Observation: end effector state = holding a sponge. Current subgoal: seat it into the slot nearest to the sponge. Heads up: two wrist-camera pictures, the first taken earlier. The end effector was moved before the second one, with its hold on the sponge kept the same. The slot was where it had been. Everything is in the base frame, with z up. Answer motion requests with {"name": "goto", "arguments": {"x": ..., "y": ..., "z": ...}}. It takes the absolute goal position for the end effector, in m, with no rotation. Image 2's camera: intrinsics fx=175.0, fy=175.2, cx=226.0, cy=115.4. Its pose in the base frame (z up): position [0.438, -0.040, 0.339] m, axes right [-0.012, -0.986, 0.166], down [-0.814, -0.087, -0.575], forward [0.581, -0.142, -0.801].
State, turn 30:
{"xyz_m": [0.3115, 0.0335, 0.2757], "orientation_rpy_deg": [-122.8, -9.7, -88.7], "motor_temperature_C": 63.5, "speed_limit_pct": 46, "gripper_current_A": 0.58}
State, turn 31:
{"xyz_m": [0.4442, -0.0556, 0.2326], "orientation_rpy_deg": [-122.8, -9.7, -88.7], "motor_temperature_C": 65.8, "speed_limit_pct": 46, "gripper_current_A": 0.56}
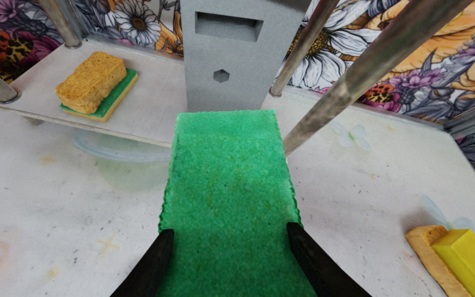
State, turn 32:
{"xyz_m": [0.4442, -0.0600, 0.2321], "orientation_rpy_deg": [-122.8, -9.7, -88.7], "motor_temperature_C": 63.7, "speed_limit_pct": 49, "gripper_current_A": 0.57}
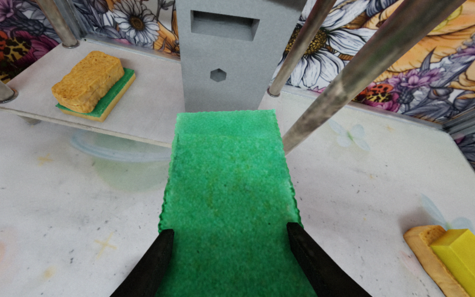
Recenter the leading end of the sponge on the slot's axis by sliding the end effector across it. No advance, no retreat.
{"name": "goto", "arguments": {"x": 0.4442, "y": -0.0579, "z": 0.2423}}
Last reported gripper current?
0.57 A
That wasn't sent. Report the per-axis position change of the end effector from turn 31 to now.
[0.0000, -0.0044, -0.0005]
